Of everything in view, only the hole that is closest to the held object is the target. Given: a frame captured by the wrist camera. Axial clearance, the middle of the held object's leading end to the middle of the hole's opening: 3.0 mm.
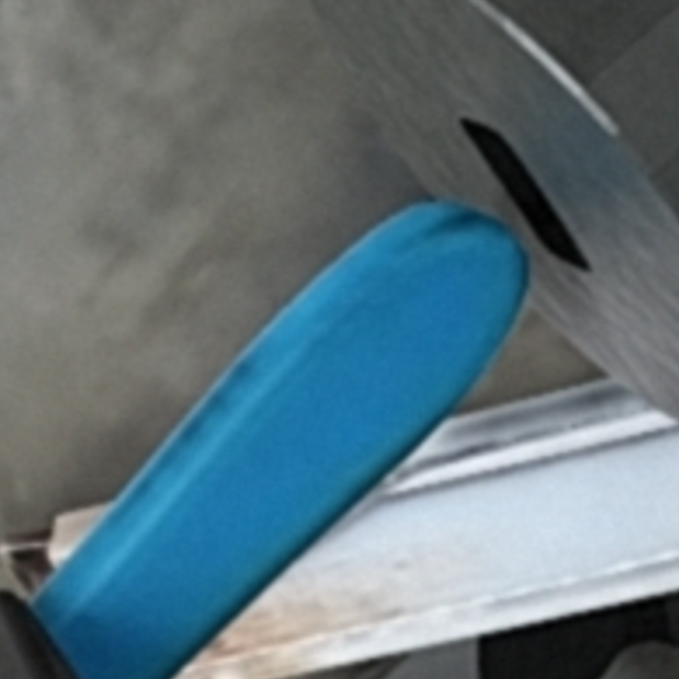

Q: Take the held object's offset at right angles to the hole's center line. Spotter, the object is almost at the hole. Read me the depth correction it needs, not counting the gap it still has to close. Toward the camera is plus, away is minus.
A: +3.7 mm
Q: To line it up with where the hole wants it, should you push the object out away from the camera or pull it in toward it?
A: Pull in
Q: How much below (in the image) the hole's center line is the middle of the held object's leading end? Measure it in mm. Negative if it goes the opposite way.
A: 0.3
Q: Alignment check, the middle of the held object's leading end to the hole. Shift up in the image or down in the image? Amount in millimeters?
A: Up, 0.3 mm
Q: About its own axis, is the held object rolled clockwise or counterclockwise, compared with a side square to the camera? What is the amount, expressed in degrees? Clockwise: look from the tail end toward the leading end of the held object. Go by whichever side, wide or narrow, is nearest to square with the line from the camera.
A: Clockwise, 28.3°
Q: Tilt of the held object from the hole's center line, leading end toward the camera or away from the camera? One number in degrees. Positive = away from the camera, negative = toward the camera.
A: -0.2
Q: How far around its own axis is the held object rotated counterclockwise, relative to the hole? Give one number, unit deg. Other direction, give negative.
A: 1.1
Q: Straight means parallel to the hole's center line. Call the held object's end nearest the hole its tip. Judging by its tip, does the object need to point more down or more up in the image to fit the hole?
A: down
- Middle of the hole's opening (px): (526, 195)
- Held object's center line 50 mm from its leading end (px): (140, 604)
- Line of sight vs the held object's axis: 76.5°
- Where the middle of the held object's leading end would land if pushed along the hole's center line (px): (520, 203)
